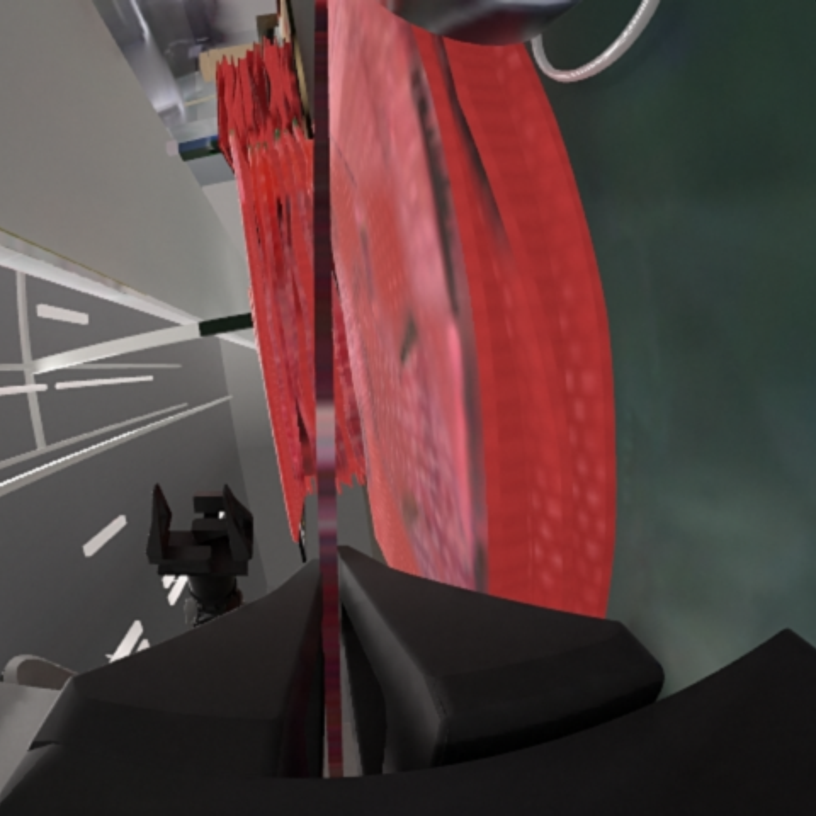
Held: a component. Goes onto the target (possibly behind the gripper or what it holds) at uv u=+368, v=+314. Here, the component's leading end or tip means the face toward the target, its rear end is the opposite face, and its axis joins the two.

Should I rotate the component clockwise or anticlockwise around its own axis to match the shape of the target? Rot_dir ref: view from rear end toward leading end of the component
Clockwise
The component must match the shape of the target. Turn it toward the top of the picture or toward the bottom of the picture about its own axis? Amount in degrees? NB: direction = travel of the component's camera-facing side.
Down, 7.0°
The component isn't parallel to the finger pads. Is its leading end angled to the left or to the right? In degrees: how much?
Unclear from this view: somewhere between 83.0° right and 125.0° right. I'd look again from closer, or from another side.
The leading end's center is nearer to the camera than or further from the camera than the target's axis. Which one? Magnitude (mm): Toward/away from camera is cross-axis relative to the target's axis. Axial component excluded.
Can't tell exactly from this view: probably between 21.0 mm nearer and 5.0 mm nearer. A closer look or another angle would help.
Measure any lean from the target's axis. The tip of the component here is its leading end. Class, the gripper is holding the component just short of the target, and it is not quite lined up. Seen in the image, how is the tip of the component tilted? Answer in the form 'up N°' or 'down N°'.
down 7.9°
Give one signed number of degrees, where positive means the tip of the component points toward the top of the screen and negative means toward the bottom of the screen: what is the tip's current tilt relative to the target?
-7.9
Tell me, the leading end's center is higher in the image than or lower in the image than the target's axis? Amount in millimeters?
Lower, 31.4 mm
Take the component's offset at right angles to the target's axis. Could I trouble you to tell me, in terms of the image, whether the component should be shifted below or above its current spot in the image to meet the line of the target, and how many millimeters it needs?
Above, 31.4 mm
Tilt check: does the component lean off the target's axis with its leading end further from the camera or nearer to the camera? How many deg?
Nearer, 1.3°
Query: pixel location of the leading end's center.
(326, 403)
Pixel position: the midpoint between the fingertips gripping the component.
(329, 575)
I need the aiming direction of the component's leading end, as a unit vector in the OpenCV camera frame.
[1.00, -0.02, 0.05]
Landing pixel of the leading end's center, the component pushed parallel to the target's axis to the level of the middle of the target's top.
(386, 393)
